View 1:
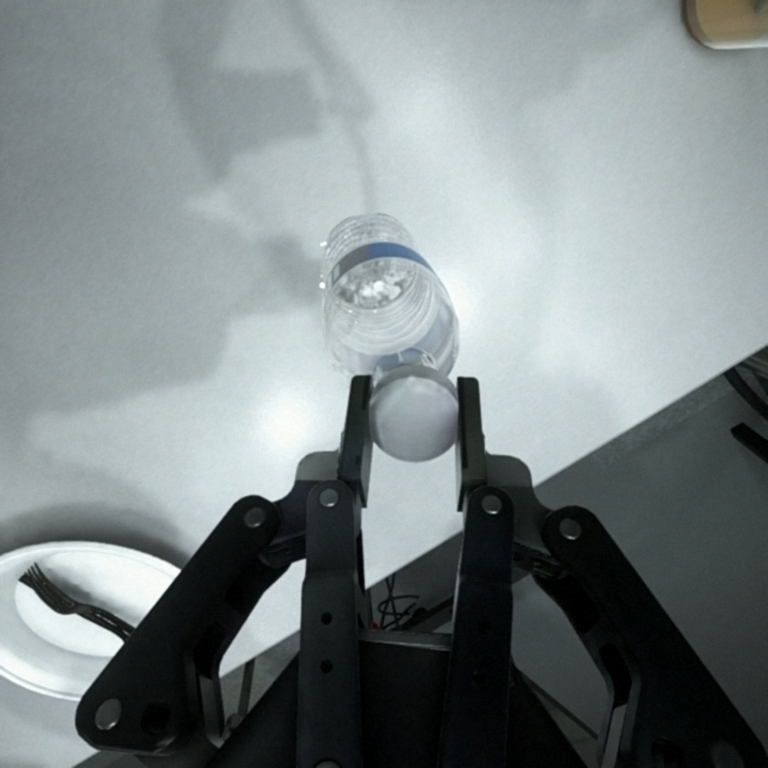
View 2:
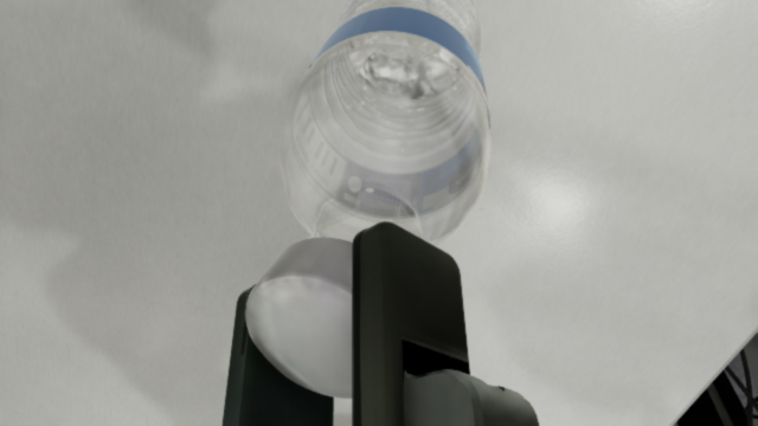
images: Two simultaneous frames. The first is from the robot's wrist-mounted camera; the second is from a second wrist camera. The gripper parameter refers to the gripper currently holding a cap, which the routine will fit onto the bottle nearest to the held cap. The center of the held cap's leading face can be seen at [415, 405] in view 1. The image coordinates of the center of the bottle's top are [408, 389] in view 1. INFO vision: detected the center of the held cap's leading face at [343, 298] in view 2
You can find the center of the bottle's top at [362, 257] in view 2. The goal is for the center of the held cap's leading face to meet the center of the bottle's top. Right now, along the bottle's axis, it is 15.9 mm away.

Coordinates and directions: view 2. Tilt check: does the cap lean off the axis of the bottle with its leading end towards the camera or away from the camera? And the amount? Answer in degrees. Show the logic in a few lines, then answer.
If it were straight, the cap would be seen about 42° from end-on
It's seen about 47° from end-on
Its back end leans 47 - 42 = 5° away from the camera, so its leading end points towards the camera
Answer: 5° towards

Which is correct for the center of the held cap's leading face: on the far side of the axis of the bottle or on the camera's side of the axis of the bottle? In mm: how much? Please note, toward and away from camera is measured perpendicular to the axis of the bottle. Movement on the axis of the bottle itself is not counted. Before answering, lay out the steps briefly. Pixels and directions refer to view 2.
View 2: leading end at [343, 298], bottle at [362, 257]
View 1: leading end at [415, 405], bottle at [408, 389]
Let g be the gap along the axis, d the offset away from view 2's camera, and s the offset to the right in view 2
s ≈ -2.0 mm
In view 2 it looks 8.4 mm out along the axis: 0.61 g + 0.79 d + 0.01 s = 8.4
In view 1 it looks 0.6 mm across the axis (right is positive): -0.91 d + 0.42 s = 0.6
Solving: g = 15.9 mm, d = -1.6 mm
Answer: 1.6 mm to the camera's side

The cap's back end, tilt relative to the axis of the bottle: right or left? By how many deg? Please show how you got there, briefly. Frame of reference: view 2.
Leading end at [343, 298]
10 mm back along its center line: [322, 334]
If it were straight, that would be at [334, 335]
The difference has a component of 11.9 px left
At about 5.64 px/mm, that's 11.9 / 5.64 = 2.1 mm
Its back end leans asin(2.1 / 10) = 12° that way, so its leading end points right
Answer: 12° left

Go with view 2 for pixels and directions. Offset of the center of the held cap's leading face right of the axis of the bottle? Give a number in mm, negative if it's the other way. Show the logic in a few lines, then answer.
Leading end at [343, 298], bottle at [362, 257]
Gap along the axis ≈ 15.9 mm
Pushed straight on, it lands at [354, 249]
Its miss has a component of 9.3 px left
Scale that way ≈ 4.63 px/mm
Offset = 9.3 / 4.63 = 2.0 mm
Answer: -2.0
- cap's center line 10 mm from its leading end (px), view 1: [413, 419]
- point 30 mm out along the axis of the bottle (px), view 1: [422, 436]
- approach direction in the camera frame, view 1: [-0.10, -0.47, 0.88]
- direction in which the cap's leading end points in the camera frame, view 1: [0.09, -0.37, 0.92]
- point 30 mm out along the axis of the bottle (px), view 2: [340, 361]
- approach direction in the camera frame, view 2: [0.10, -0.53, 0.84]
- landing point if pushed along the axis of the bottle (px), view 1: [407, 383]

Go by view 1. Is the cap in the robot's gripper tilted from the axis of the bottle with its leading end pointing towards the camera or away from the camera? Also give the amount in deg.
9° away

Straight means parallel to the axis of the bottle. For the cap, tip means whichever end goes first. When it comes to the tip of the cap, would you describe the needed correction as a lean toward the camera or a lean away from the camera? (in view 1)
Toward
